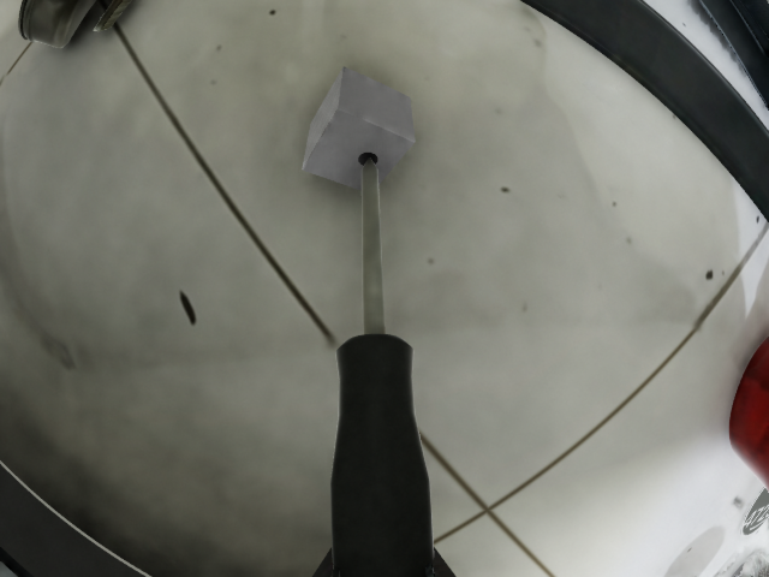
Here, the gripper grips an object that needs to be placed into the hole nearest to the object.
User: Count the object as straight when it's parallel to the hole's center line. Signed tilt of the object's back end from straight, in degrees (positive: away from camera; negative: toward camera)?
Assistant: -2.2°
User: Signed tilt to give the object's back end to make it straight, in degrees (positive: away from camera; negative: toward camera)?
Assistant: +2.2°
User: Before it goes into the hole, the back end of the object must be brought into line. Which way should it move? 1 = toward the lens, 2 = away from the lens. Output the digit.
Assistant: 2
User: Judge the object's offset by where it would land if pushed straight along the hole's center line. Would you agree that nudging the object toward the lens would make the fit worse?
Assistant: Yes
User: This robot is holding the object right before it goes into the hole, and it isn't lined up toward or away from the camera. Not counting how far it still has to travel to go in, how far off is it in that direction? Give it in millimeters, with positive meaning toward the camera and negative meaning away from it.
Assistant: +1.9 mm
